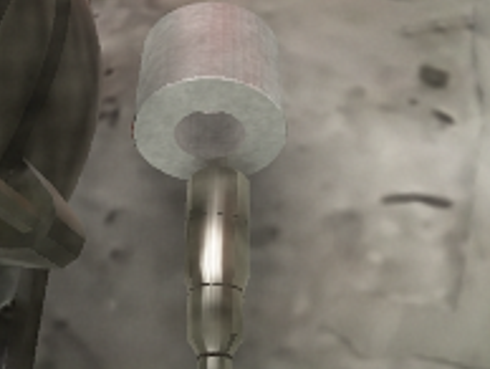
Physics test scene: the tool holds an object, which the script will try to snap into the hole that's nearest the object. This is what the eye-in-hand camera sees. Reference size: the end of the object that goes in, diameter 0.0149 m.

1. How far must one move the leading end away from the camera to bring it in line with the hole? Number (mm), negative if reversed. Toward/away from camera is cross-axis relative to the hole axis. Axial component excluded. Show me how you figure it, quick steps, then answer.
Leading end at [218, 181], hole at [209, 135]
Gap along the axis ≈ 1.6 mm
Pushed straight in, it lands at [218, 176]
Its miss has a component of 41.4 px away from the camera
Scale that way ≈ 2.83 px/mm
Offset = 41.4 / 2.83 = 14.6 mm
Answer: -14.6
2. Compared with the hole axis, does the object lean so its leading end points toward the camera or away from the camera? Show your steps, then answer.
If it were straight, the object would be seen about 49° from end-on
It's seen about 57° from end-on
Its rear end leans 57 - 49 = 8° away from the camera, so its leading end points toward the camera
Answer: Toward
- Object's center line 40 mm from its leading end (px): [215, 334]
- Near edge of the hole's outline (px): [209, 109]
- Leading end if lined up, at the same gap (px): [209, 139]
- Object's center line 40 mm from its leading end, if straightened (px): [218, 324]
